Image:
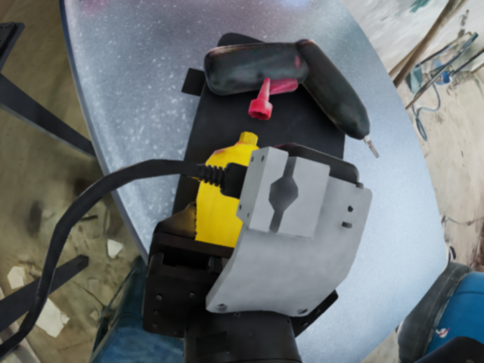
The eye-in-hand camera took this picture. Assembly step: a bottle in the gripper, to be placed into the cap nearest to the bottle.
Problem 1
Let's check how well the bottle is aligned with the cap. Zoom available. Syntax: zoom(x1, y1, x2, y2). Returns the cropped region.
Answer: zoom(200, 100, 300, 200)
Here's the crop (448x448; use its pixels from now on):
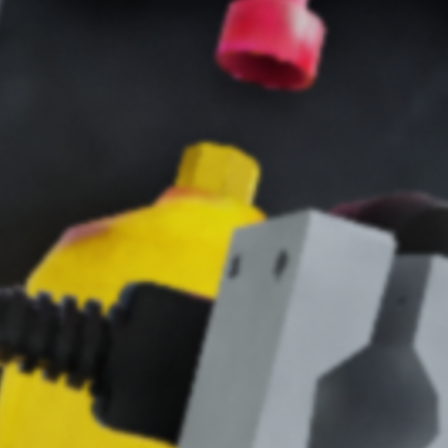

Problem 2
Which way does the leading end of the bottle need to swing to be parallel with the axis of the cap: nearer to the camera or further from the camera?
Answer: nearer
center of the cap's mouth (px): (264, 69)
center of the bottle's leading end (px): (222, 161)
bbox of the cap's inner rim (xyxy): [223, 51, 306, 86]
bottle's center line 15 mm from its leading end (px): (204, 230)
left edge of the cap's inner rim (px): (223, 58)
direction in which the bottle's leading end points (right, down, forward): [0.24, -0.95, 0.20]
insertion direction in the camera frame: [0.25, -0.97, 0.06]
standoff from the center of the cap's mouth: 19.3 mm
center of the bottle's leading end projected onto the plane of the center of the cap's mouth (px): (246, 71)
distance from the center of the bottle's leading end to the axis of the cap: 5.4 mm
